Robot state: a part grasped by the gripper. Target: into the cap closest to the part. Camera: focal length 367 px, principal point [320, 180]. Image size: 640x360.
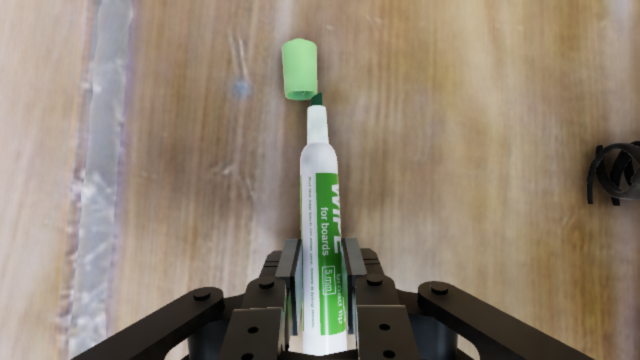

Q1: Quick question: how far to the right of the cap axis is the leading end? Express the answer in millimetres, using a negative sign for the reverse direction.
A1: 7.9
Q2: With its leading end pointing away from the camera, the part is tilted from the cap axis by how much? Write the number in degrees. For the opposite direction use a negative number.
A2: 0
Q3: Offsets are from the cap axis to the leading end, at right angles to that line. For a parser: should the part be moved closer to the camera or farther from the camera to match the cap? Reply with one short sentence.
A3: It should be moved farther from the camera.
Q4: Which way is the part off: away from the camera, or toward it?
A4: toward
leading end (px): [318, 92]
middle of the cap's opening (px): [301, 95]
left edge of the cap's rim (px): [287, 95]
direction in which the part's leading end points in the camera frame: [-0.03, -0.99, 0.10]
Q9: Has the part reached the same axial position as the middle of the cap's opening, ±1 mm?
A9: no
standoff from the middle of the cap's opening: 4.4 mm
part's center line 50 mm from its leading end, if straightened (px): [323, 206]
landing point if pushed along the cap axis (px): [317, 82]
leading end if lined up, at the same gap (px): [301, 104]
